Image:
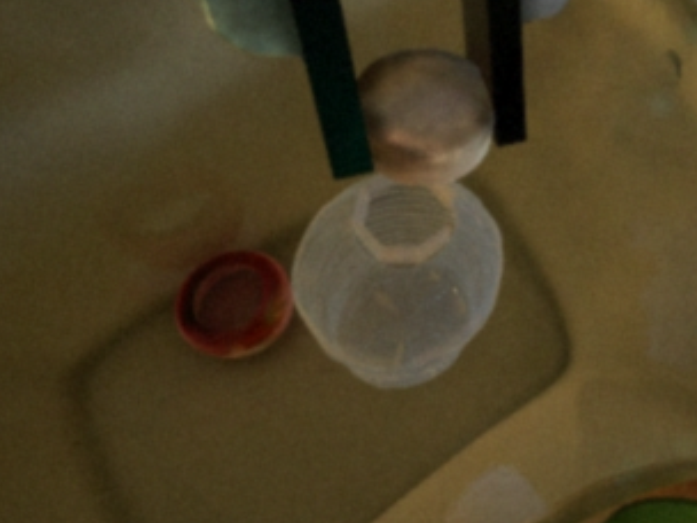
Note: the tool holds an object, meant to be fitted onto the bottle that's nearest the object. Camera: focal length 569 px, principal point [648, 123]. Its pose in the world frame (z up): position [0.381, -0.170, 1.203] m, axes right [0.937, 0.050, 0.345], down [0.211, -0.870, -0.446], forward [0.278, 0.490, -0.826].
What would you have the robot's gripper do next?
Swing the object's upper end 6° toward the viewer, pivoting on its lower end. Move the object 4.0 mm to the left and 12.0 mm toward the viewer. Then guide it straight on.

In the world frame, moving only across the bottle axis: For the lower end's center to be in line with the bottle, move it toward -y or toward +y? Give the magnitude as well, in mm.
12.6 mm -y

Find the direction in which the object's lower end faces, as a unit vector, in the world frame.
[0.04, -0.09, -0.99]

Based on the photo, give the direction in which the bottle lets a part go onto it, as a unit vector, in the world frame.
[0.00, 0.00, -1.00]
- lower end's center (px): [425, 132]
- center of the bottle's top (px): [406, 207]
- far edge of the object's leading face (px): [426, 81]
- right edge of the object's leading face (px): [490, 132]
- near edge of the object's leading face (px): [425, 189]
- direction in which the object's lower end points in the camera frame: [-0.31, 0.53, 0.79]
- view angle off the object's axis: 31°
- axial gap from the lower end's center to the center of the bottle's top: 16.6 mm
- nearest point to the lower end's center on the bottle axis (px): [405, 182]
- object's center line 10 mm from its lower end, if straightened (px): [426, 112]
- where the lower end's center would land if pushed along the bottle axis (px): [424, 161]
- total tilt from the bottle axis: 6°
